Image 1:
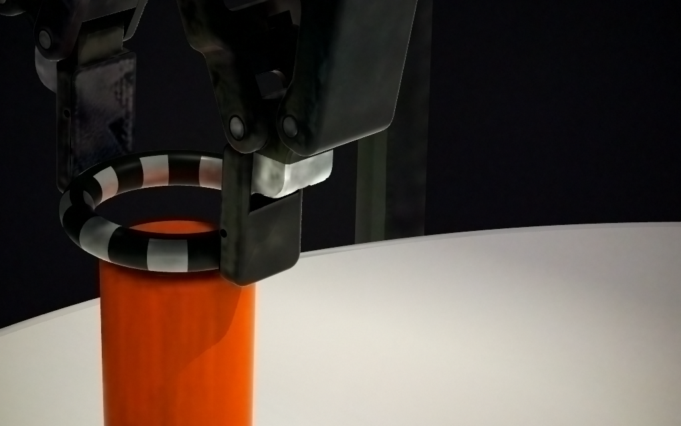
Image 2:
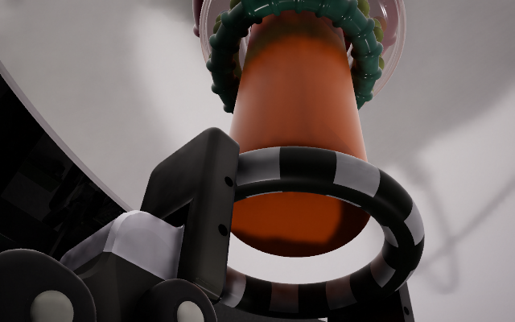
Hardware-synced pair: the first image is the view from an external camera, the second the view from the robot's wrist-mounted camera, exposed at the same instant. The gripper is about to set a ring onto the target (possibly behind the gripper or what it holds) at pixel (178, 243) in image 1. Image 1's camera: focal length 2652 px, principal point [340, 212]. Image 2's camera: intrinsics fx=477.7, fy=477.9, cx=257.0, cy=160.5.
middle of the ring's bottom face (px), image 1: [177, 225]
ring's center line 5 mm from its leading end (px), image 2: [293, 246]
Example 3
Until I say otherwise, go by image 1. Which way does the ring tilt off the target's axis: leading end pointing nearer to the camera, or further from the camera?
further
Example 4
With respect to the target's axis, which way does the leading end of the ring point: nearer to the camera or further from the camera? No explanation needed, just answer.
further
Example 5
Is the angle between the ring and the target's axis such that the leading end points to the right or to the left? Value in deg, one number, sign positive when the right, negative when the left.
0
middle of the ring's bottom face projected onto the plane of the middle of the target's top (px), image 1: [177, 244]
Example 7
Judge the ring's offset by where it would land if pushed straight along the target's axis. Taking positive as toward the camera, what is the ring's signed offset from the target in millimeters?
+1 mm
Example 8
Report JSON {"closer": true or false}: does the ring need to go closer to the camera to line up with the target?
{"closer": false}
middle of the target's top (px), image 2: [294, 212]
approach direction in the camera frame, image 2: [0.07, -0.63, 0.77]
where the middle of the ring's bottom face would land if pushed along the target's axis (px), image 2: [293, 214]
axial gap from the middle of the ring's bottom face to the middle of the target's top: 5 mm
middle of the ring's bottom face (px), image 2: [293, 229]
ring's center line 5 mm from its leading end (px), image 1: [177, 208]
